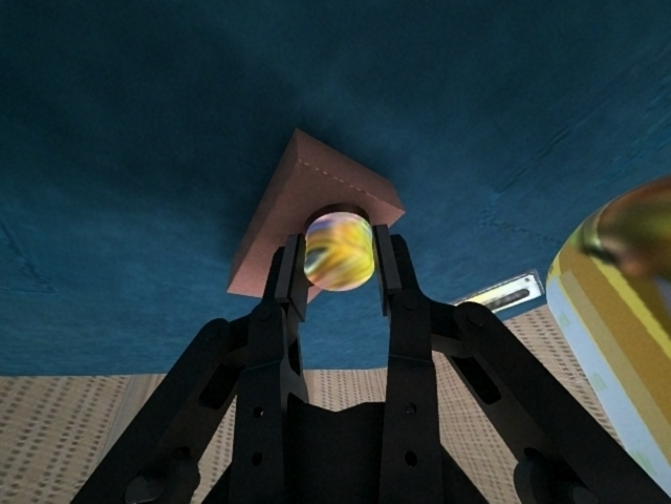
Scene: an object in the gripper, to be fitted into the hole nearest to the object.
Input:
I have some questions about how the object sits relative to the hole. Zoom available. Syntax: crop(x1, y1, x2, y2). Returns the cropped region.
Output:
crop(280, 180, 410, 310)
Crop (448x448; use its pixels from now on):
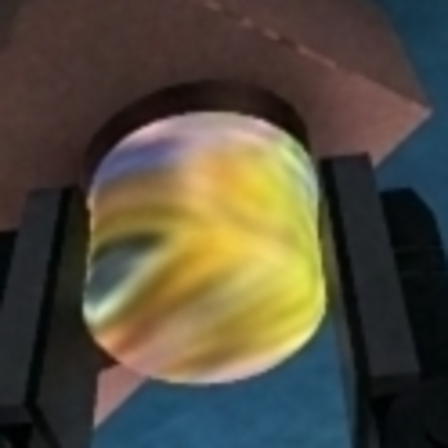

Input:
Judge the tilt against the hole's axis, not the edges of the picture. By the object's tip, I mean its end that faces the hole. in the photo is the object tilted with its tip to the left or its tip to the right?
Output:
right

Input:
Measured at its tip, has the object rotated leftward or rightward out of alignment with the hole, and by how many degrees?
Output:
Rightward, 7°

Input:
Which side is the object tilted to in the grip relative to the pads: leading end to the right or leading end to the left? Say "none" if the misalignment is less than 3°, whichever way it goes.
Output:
none

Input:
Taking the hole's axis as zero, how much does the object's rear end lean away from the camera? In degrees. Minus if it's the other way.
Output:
-5

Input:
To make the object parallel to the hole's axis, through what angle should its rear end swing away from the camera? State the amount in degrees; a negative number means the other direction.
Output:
+5

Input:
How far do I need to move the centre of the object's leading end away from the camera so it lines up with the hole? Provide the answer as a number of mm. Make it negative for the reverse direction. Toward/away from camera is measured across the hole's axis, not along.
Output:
-0.2
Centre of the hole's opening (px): [195, 171]
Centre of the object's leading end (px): [203, 199]
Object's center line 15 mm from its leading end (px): [205, 274]
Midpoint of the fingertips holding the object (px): [205, 244]
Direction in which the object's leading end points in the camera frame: [-0.01, -0.75, 0.67]
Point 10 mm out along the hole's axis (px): [205, 218]
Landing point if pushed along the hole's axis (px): [197, 171]
